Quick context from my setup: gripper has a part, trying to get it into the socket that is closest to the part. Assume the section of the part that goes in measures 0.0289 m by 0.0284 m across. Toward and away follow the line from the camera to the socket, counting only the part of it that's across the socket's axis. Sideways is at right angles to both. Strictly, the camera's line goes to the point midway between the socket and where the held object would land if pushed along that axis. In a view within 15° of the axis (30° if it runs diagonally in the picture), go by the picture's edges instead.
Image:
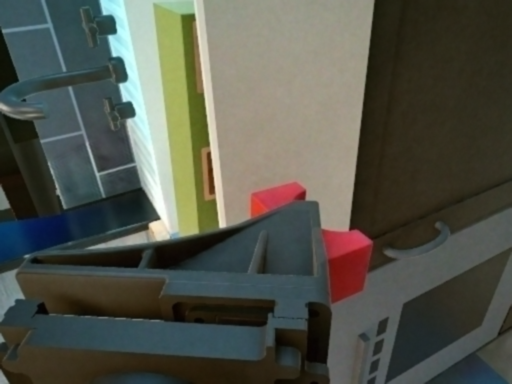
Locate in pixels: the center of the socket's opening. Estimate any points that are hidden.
x=230, y=169
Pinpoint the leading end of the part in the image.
x=272, y=209
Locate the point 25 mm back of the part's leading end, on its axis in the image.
x=297, y=234
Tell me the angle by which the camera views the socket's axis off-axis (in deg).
37 deg
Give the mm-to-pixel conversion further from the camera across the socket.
1.3
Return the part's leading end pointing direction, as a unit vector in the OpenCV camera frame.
[-0.47, -0.46, 0.75]
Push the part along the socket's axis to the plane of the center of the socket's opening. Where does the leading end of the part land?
x=230, y=167
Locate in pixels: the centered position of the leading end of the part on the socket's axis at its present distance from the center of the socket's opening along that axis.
x=271, y=211
